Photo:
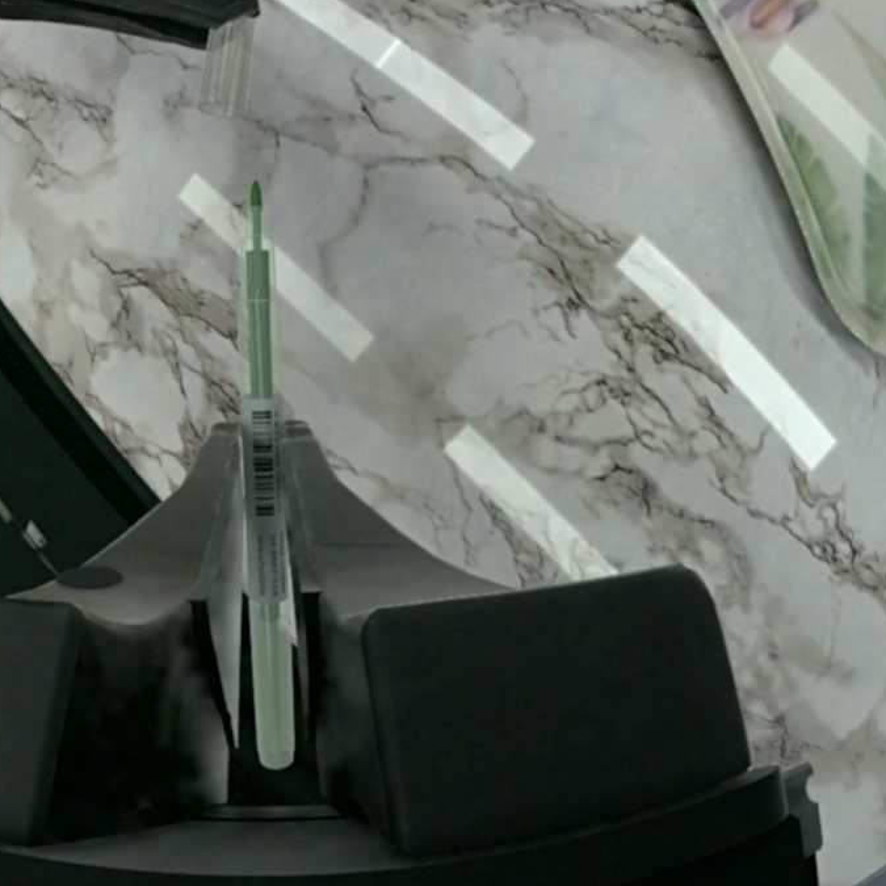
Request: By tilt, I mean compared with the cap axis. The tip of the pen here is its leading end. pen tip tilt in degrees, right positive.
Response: -8

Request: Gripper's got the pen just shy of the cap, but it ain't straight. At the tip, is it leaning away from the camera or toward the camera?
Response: Toward

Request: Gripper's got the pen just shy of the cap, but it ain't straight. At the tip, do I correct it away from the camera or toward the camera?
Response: Away

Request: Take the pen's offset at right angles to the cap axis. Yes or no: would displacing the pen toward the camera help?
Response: Yes

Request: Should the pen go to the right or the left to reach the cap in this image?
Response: The left

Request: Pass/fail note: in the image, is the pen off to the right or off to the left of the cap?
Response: Off to the right
